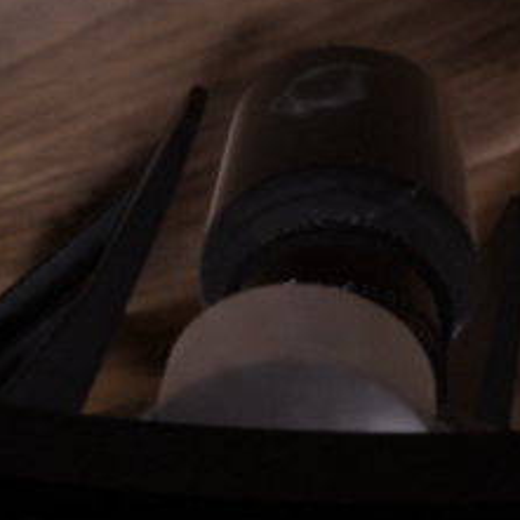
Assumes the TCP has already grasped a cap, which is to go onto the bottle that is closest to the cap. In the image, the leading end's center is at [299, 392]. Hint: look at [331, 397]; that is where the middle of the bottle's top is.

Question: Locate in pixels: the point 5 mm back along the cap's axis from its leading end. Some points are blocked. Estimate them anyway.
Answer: [297, 413]
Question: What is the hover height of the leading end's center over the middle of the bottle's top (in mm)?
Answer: 4.0 mm
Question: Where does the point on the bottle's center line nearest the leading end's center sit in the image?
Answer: [330, 415]
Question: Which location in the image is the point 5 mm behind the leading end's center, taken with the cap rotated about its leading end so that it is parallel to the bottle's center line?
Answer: [296, 416]
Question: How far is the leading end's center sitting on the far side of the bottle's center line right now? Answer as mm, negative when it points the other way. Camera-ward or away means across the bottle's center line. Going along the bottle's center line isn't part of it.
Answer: -4.1
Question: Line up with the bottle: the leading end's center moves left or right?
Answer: right
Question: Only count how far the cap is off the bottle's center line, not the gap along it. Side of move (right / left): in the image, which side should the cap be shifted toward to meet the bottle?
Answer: Right
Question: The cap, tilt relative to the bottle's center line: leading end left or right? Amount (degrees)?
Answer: 0°
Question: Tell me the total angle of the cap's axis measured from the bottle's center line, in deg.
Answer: 6°
